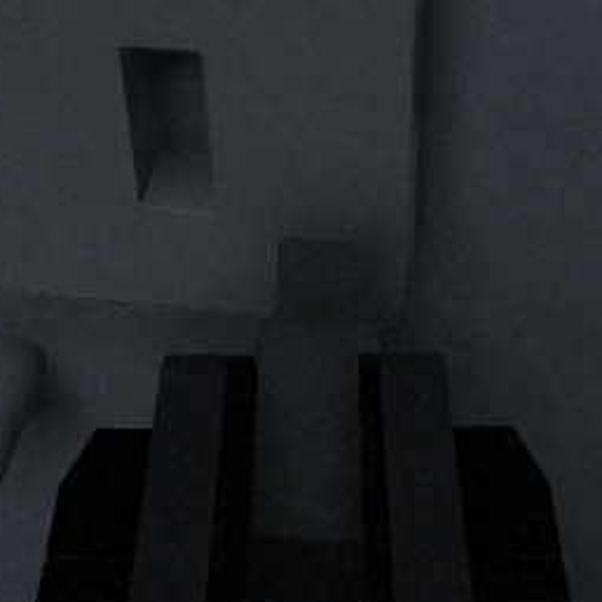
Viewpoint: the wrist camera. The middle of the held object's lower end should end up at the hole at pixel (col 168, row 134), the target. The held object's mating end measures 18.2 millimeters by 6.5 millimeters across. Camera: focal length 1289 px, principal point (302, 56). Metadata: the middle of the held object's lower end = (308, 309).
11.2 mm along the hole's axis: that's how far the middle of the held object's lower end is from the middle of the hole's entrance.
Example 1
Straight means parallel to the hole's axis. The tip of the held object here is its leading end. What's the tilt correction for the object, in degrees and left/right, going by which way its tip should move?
8° right

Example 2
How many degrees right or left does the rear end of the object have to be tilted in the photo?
8° left.

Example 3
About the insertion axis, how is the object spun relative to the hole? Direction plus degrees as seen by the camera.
CW 7°

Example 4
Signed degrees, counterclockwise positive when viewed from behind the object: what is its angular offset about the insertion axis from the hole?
-7

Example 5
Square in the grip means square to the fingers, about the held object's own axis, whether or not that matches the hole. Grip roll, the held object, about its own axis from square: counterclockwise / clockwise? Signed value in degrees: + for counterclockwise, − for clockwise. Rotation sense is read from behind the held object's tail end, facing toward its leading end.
-6

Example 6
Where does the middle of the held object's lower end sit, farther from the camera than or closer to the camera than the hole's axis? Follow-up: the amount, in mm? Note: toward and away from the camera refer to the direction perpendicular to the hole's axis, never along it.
Farther, 5.7 mm

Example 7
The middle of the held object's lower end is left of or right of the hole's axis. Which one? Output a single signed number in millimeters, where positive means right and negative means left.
16.8

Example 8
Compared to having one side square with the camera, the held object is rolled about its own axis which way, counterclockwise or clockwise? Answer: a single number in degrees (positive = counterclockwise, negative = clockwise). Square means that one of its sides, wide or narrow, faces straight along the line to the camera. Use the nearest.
-5

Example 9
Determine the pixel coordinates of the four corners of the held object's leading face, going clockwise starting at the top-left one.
(280, 236), (355, 241), (334, 375), (265, 370)

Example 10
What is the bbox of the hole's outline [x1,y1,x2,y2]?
[117, 47, 215, 213]

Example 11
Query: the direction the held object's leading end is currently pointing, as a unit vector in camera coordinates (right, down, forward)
[0.01, -0.62, 0.79]

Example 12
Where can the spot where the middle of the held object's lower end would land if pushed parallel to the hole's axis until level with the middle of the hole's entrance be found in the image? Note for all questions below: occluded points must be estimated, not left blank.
(326, 223)
